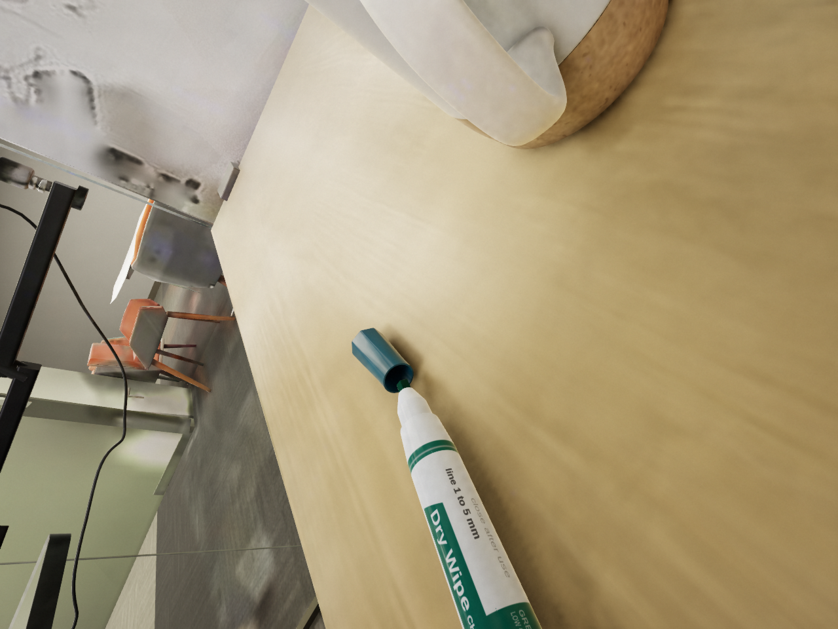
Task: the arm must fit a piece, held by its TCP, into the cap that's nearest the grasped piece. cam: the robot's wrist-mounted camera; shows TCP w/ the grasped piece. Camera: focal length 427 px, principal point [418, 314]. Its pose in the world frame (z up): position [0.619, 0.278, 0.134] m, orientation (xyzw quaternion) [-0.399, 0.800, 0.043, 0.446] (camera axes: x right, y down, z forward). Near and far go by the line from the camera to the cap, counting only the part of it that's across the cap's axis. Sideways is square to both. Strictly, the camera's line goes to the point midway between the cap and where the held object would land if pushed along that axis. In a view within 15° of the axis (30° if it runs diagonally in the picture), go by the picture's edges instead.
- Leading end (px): [402, 380]
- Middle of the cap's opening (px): [398, 378]
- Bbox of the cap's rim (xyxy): [384, 364, 412, 391]
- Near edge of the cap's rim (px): [390, 369]
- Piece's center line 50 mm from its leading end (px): [446, 488]
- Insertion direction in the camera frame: [-0.48, -0.37, 0.79]
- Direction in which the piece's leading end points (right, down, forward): [-0.32, -0.59, 0.74]
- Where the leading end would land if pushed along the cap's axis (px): [397, 373]
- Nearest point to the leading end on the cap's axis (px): [404, 384]
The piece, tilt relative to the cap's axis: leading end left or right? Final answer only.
Right
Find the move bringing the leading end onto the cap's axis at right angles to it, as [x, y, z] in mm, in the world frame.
[-0.6, 1.6, -1.9]
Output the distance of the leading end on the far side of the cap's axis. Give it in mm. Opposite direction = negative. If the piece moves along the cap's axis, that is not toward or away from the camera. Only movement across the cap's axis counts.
-2.4
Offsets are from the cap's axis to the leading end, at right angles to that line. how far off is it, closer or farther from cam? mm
closer, 2.4 mm
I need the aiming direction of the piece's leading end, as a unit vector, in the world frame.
[0.99, 0.11, -0.04]
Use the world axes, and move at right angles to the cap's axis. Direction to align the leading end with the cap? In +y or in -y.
+y
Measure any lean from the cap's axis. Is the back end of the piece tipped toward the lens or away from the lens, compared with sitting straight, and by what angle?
Away from the lens, 5°
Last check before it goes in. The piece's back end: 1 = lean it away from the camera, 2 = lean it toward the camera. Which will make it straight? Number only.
2
